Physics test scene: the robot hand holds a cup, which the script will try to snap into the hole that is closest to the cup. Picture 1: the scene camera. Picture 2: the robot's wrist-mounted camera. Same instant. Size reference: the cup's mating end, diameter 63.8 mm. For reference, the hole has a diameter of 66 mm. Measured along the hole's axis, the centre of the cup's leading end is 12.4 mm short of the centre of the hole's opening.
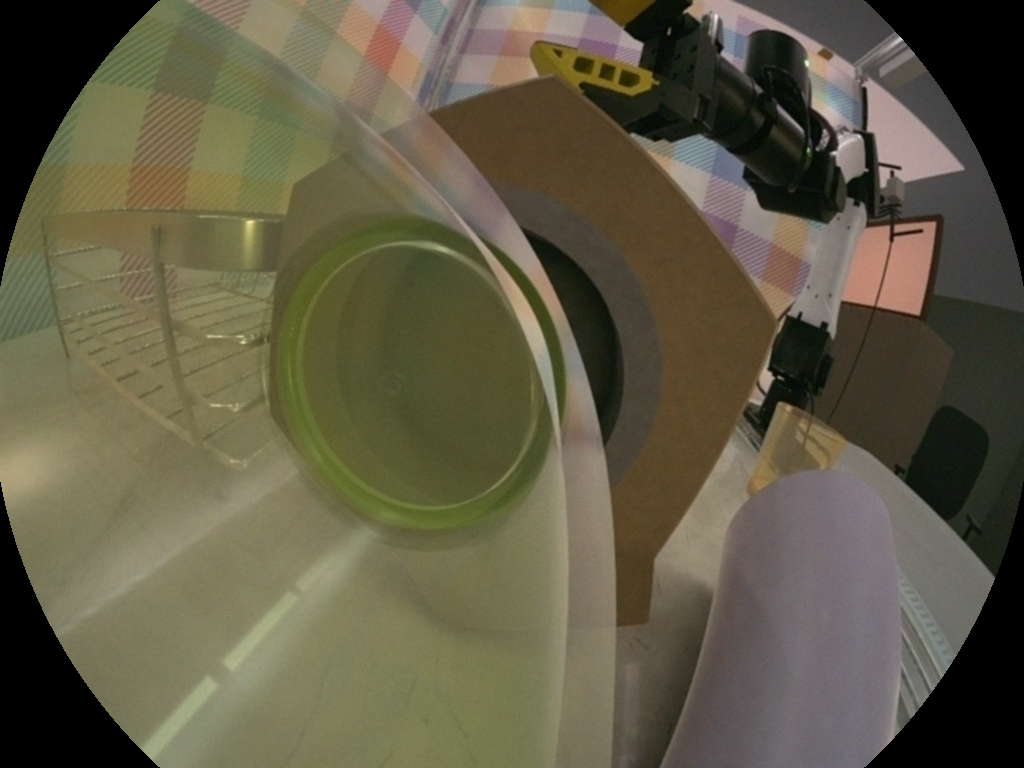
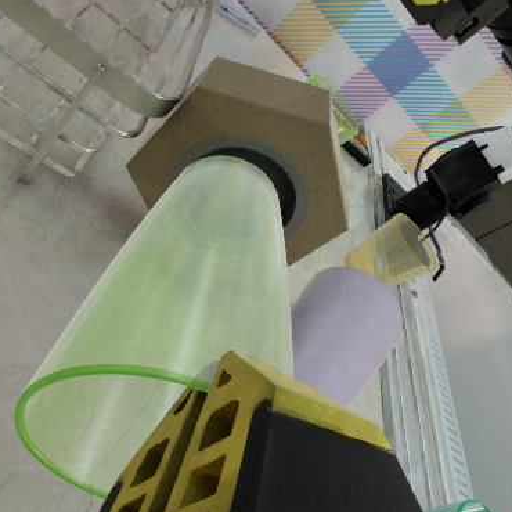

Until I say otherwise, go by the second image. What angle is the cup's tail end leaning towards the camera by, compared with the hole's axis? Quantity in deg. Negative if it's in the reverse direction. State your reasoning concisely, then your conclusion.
Leading end at (226, 202)
50 mm back along its center line: (209, 261)
If it were straight, that would be at (206, 265)
The difference has a component of 4.7 px closer to the camera
At about 1.52 px/mm, that's 4.7 / 1.52 = 3.1 mm
Its tail end leans asin(3.1 / 50) = 4° that way, so its leading end points farther from the camera
Answer: 4

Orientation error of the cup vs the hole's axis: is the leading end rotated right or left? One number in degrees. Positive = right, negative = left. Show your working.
Leading end at (226, 202)
50 mm back along its center line: (209, 261)
If it were straight, that would be at (206, 265)
The difference has a component of 1.7 px right
At about 2.18 px/mm, that's 1.7 / 2.18 = 0.8 mm
Its tail end leans asin(0.8 / 50) = 1° that way, so its leading end points left
Answer: -1

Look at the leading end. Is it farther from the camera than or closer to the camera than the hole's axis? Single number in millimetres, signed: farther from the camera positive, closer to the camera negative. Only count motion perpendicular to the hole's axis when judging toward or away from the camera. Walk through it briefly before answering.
The second image: leading end at (226, 202), hole at (238, 198)
The first image: leading end at (403, 382), hole at (461, 379)
Let g be the gap along the axis, d the offset away from the second image's camera, and s the offset to the right in the second image
s ≈ -6.0 mm
In the second image it looks 4.2 mm out along the axis: 0.59 g + 0.8 d + 0.02 s = 4.2
In the first image it looks -6.2 mm across the axis (down is positive): 0.89 d + 0.46 s = -6.2
Solving: g = 12.6 mm, d = -3.9 mm
Answer: -3.9
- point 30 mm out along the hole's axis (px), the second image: (229, 231)
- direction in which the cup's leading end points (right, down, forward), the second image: [0.11, -0.61, 0.79]
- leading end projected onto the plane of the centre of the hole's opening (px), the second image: (230, 190)
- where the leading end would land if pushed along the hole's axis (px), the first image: (431, 366)

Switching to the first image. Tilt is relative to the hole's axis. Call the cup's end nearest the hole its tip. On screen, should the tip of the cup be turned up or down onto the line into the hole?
up

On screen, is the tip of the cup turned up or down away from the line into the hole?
down
